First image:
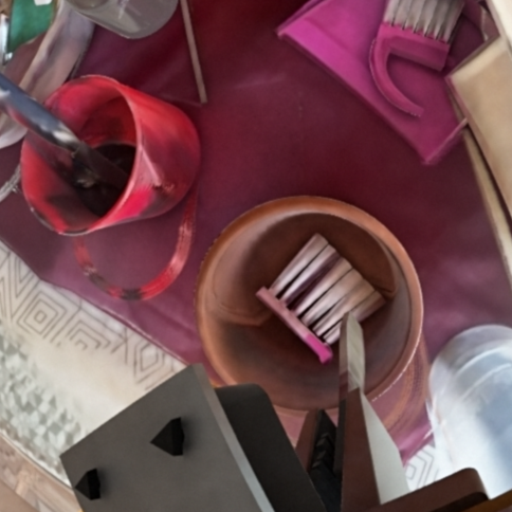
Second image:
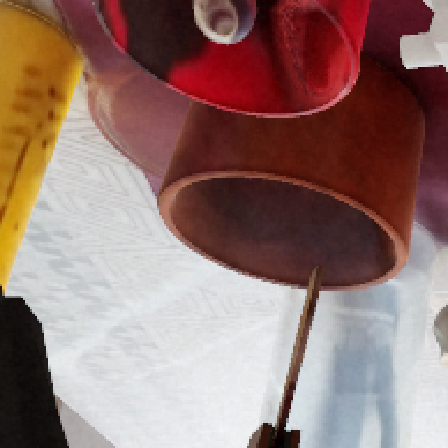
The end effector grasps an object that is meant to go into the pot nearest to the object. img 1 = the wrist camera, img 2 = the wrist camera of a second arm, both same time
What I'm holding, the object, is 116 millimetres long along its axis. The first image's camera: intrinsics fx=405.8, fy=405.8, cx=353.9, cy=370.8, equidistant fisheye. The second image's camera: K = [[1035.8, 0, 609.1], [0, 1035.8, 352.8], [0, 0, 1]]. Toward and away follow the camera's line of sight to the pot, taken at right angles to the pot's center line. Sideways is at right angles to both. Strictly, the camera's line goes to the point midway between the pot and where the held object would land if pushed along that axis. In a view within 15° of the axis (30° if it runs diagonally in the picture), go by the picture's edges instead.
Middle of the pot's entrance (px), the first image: (303, 316)
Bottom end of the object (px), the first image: (353, 321)
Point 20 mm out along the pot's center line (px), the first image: (297, 328)
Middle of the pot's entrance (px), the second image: (285, 237)
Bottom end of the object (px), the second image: (318, 269)
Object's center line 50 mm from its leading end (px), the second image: (297, 355)
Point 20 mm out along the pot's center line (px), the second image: (278, 271)
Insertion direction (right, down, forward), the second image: [0.08, -0.92, 0.39]
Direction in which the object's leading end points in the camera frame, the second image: [0.12, -0.93, 0.35]
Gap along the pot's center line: 0.0056 m
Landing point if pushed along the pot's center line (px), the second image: (320, 260)
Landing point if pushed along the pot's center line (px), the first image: (353, 318)
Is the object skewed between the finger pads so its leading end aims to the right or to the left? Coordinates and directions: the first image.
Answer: Right
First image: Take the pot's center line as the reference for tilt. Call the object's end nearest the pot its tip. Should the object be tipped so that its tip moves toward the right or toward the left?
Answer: Its tip should move toward the right.
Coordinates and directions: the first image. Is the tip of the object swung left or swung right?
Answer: It's swung left.
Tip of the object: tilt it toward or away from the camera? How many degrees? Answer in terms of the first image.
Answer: Away, 3°
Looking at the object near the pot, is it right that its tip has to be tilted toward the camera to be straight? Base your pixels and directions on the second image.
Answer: No
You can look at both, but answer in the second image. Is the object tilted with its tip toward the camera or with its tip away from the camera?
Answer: It's tilted 3° with its tip toward the camera.
